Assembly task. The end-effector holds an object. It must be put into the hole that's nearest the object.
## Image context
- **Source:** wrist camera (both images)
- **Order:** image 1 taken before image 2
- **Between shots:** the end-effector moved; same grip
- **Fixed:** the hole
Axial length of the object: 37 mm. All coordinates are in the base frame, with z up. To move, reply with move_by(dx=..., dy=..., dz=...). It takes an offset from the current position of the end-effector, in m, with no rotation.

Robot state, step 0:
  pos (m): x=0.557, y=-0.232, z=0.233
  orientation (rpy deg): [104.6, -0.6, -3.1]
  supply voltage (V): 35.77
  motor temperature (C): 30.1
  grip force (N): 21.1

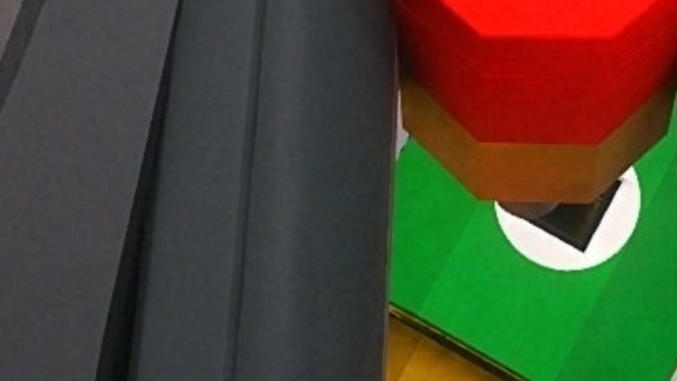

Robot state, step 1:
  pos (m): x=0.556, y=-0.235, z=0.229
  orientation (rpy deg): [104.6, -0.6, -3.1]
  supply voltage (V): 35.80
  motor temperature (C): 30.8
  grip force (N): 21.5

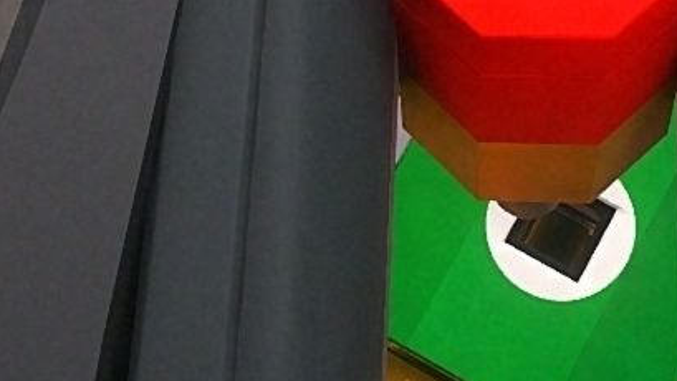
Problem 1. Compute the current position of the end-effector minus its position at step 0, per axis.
x=-0.001, y=-0.003, z=-0.004
